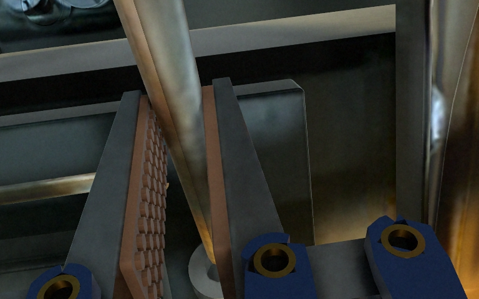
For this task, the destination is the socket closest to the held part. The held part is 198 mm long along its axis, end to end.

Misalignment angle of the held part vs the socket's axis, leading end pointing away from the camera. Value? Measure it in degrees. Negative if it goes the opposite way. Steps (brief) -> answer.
If it were straight, the held part would be seen about 25° from end-on
It's seen about 21° from end-on
Its back end leans 25 - 21 = 4° toward the camera, so its leading end points away from the camera
So: +4
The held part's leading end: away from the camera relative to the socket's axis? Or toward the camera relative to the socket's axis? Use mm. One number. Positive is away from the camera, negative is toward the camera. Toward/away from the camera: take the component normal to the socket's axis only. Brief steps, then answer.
Leading end at [221, 251], socket at [220, 266]
Gap along the axis ≈ 4.7 mm
Pushed straight in, it lands at [222, 256]
Its miss has a component of 9.2 px away from the camera
Scale that way ≈ 2.05 px/mm
Offset = 9.2 / 2.05 = 4.5 mm
So: +4.5
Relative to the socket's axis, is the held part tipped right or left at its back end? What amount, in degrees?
Left, 1°
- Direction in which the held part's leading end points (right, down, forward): [0.07, 0.55, 0.83]
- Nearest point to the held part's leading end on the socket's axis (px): [219, 262]
